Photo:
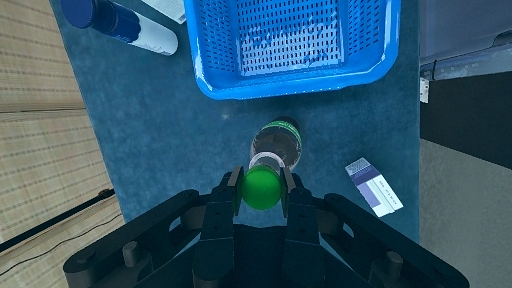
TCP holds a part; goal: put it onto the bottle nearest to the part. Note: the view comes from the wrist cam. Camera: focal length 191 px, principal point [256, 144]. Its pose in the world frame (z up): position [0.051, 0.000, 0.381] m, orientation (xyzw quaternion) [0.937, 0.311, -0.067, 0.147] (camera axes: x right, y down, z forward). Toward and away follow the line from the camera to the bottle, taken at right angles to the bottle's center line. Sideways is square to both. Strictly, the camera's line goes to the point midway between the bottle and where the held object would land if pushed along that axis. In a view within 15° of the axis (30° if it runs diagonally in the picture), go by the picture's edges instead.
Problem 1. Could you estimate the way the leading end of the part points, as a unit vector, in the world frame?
[-0.04, -0.25, -0.97]
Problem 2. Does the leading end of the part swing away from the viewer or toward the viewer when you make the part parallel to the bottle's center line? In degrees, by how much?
Toward, 13°
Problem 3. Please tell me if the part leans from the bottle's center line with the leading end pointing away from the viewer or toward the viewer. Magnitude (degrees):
Away, 13°
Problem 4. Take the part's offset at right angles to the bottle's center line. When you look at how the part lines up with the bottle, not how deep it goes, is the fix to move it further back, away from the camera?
No
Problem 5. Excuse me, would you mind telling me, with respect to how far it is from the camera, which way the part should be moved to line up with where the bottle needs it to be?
Nearer the camera
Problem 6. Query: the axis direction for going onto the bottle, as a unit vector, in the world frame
[0.00, 0.00, -1.00]
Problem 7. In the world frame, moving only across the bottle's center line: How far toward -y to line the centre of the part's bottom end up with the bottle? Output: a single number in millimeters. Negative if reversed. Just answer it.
-3
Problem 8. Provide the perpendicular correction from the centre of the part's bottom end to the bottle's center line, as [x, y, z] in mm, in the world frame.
[-1.5, 2.6, 0.0]
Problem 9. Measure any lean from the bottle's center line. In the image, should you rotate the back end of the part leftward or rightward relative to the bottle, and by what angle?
Leftward, 5°
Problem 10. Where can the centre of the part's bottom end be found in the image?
[261, 183]
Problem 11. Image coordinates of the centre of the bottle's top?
[263, 177]
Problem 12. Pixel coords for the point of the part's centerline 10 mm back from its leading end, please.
[261, 187]
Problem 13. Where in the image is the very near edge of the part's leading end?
[268, 166]
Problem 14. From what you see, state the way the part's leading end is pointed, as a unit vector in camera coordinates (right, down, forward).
[0.04, -0.06, 1.00]
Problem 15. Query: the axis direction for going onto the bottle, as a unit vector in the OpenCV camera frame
[0.22, -0.23, 0.95]
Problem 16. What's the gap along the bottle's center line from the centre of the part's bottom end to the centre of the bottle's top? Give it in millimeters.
7 mm
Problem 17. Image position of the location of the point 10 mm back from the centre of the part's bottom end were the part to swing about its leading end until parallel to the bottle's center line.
[258, 189]
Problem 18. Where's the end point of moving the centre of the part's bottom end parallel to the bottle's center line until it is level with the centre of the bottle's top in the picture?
[263, 180]
